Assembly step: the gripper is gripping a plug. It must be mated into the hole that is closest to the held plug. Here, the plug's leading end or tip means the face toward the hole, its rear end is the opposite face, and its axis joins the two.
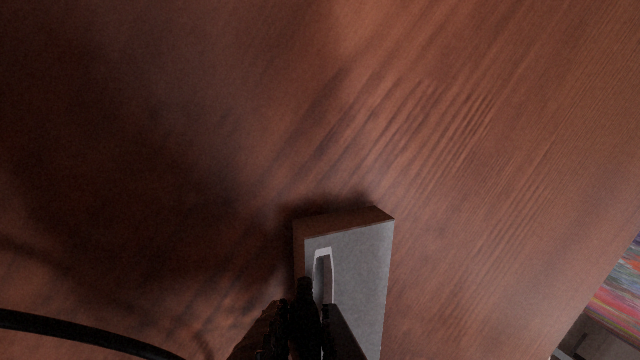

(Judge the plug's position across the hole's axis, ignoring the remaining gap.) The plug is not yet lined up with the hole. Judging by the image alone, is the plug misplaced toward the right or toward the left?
Toward the left
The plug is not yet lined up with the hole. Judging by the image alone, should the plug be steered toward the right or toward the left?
Toward the right
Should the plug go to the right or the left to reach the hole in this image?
The right
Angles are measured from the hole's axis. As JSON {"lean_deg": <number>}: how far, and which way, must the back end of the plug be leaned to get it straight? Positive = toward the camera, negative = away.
{"lean_deg": -10}
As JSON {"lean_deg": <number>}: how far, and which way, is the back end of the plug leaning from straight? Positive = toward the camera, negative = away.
{"lean_deg": 10}
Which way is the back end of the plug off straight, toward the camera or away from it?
Toward the camera, by 10°.
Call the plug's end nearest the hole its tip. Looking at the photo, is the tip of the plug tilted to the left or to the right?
To the left.
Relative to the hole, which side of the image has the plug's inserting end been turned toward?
Left
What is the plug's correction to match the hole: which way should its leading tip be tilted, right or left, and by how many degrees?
Right, 4 degrees
